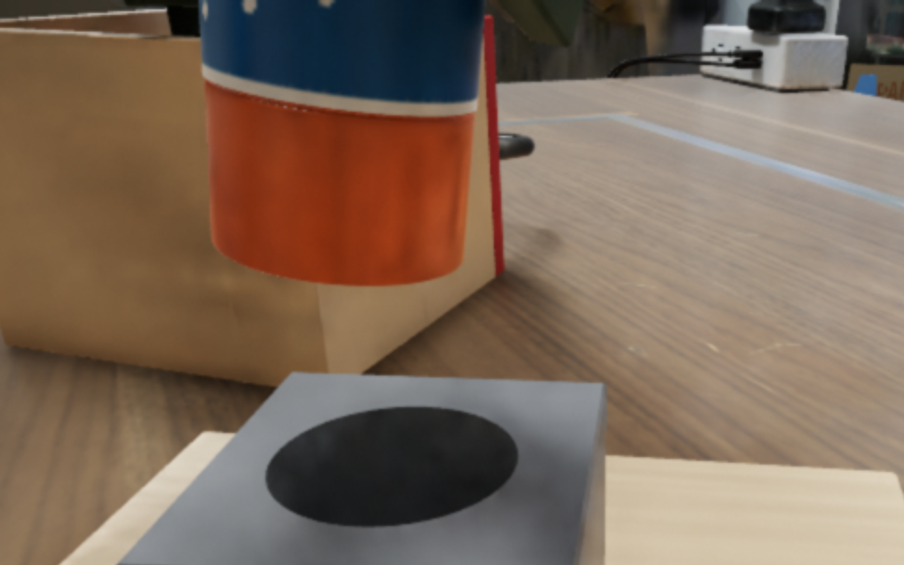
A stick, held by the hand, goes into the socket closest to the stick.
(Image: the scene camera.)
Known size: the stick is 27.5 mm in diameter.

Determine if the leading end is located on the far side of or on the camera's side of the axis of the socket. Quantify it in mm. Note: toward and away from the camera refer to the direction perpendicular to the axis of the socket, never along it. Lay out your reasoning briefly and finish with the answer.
Leading end at (342, 248), socket at (395, 459)
Gap along the axis ≈ 26.2 mm
Pushed straight in, it lands at (368, 451)
Its miss has a component of 11.3 px away from the camera
Scale that way ≈ 3.72 px/mm
Offset = 11.3 / 3.72 = 3.0 mm
Answer: 3.0 mm to the far side

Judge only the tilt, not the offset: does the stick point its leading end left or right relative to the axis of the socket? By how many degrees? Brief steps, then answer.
Leading end at (342, 248)
20 mm back along its center line: (345, 59)
If it were straight, that would be at (317, 57)
The difference has a component of 27.8 px right
At about 10.03 px/mm, that's 27.8 / 10.03 = 2.8 mm
Its top leans asin(2.8 / 20) = 8° that way, so its leading end points left
Answer: 8° left
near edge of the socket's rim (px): (404, 524)
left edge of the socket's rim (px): (265, 475)
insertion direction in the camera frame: [-0.02, 0.88, 0.47]
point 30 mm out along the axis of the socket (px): (367, 220)
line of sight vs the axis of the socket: 62°
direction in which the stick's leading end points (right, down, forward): [-0.15, 0.88, 0.44]
